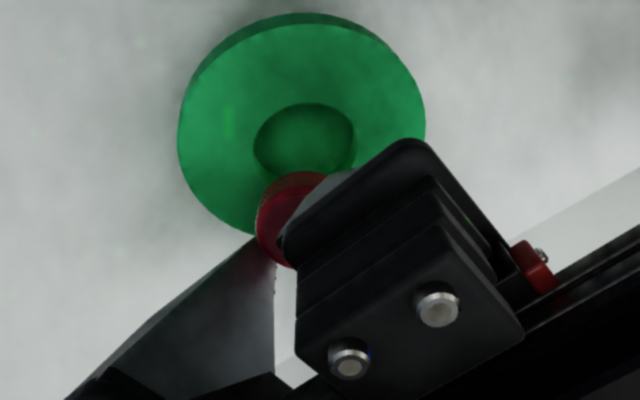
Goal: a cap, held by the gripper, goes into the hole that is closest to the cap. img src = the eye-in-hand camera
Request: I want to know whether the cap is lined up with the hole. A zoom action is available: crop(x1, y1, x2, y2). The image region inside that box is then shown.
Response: crop(140, 30, 420, 310)
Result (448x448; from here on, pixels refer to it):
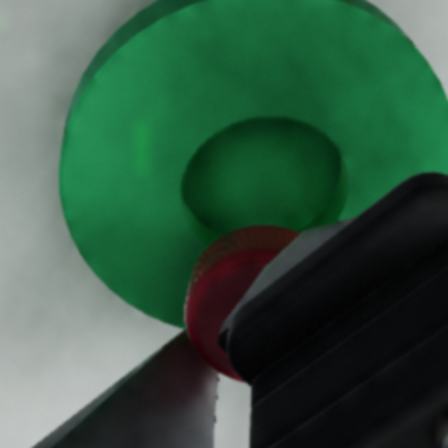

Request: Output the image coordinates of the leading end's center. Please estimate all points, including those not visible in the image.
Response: (264, 293)

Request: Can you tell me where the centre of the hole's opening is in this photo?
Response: (265, 193)

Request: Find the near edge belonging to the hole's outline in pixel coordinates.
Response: (249, 118)

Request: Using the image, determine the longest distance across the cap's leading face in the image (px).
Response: 150 px

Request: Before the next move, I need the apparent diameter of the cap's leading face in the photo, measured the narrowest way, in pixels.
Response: 130 px

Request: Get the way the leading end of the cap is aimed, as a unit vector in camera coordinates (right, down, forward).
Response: [0.00, -0.46, 0.89]

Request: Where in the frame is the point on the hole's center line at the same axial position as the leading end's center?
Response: (271, 215)

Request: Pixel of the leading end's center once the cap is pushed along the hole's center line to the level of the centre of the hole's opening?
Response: (259, 271)

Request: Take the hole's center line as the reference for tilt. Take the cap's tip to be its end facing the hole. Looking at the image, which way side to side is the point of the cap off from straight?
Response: Right

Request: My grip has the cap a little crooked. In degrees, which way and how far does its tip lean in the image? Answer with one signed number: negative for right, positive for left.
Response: -7°

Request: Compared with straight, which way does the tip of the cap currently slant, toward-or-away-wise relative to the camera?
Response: Away from the camera

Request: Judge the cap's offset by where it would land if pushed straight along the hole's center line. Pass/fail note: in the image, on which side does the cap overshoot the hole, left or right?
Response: Left

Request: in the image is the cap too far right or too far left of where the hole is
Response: too far left

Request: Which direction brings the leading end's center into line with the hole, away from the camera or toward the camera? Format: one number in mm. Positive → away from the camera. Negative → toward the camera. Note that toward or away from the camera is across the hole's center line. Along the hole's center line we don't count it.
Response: -18.7
